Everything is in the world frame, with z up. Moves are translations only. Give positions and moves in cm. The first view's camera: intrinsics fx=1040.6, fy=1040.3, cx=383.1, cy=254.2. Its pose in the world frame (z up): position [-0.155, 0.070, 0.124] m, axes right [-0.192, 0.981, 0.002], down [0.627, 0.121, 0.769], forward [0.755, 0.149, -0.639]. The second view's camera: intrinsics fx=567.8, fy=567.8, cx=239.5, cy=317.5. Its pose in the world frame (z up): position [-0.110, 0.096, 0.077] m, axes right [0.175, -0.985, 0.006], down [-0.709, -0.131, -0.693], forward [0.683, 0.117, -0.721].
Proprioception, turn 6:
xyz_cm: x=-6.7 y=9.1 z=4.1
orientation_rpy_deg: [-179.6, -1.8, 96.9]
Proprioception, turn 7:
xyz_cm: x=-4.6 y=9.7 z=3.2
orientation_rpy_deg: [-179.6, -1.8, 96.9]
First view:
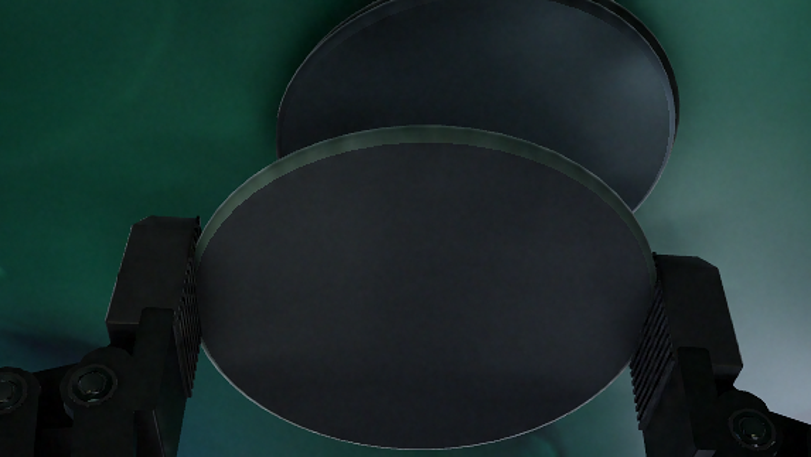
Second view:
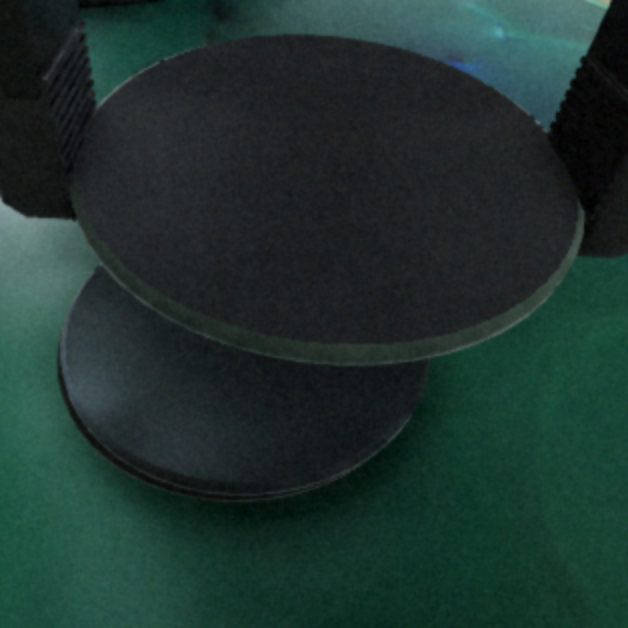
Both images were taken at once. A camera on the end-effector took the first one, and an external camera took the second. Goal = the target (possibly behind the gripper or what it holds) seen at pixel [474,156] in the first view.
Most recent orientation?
[-179.6, -1.8, 96.9]
